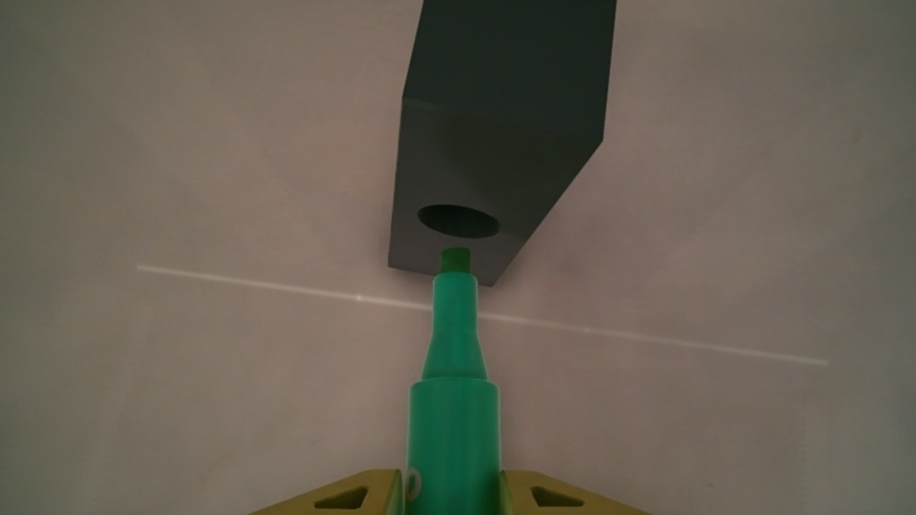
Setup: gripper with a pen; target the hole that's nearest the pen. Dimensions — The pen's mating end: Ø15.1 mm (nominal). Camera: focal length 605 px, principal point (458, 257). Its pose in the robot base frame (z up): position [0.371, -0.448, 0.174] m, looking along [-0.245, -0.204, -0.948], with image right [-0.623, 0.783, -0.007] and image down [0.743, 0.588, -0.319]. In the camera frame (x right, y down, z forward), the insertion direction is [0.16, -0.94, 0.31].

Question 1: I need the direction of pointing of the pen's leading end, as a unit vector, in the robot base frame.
[-0.78, -0.61, -0.12]
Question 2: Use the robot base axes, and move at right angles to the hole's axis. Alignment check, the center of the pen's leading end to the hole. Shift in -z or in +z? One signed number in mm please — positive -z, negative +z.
3.3
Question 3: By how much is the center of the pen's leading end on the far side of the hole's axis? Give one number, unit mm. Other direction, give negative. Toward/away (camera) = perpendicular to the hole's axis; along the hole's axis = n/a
-3.3
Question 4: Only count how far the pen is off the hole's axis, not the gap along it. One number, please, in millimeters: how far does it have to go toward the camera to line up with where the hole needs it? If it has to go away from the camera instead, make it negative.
-3.3 mm
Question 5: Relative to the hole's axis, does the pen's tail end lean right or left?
Right
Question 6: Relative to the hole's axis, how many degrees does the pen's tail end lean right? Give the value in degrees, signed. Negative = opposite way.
8
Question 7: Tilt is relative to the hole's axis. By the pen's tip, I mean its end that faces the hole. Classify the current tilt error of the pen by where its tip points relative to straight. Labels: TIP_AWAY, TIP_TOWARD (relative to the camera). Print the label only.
TIP_AWAY
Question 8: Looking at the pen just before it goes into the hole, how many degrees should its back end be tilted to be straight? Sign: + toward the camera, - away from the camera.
-7°
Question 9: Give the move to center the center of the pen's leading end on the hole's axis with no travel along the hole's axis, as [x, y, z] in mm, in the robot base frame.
[0.2, -0.4, -3.3]
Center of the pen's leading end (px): (455, 247)
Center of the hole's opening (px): (458, 222)
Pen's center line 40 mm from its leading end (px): (454, 475)
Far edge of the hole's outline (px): (456, 236)
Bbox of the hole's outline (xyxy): [417, 204, 500, 238]
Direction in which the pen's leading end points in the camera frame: [0.01, -0.90, 0.43]
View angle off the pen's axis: 64 deg
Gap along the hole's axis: 6.4 mm
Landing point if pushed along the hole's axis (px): (461, 216)
